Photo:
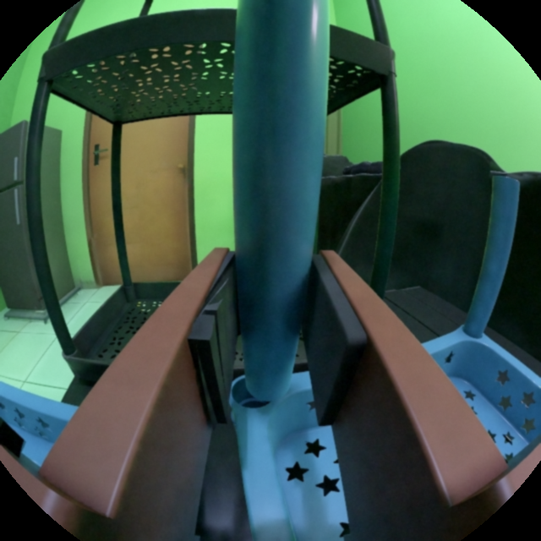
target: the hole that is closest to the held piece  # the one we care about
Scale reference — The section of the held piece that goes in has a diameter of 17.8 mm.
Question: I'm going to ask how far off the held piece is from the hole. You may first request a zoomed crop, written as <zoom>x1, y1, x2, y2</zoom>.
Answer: <zoom>180, 220, 410, 450</zoom>
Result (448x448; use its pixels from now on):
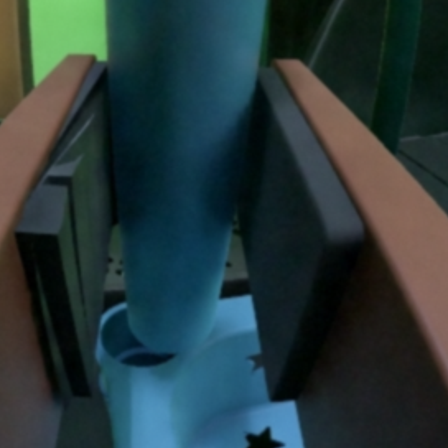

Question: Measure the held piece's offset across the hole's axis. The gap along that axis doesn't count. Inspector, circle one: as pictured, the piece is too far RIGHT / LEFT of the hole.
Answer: Right

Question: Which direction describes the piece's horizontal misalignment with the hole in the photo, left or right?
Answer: Right

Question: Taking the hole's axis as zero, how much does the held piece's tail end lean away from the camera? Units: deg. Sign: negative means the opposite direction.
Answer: -8

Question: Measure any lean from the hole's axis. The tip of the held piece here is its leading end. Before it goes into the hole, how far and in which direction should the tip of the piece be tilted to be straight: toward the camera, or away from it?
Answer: 8° toward the camera

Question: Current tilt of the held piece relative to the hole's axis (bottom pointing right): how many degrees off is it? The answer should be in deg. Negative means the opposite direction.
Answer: 0

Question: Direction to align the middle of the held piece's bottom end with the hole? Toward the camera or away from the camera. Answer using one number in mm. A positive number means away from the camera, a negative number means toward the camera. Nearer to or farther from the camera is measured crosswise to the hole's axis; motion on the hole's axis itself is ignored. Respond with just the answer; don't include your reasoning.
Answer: 5.3
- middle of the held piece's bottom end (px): (170, 320)
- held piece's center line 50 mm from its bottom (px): (180, 109)
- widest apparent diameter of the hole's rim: 84 px
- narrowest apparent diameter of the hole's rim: 61 px
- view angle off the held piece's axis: 34°
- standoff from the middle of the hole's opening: 10.6 mm
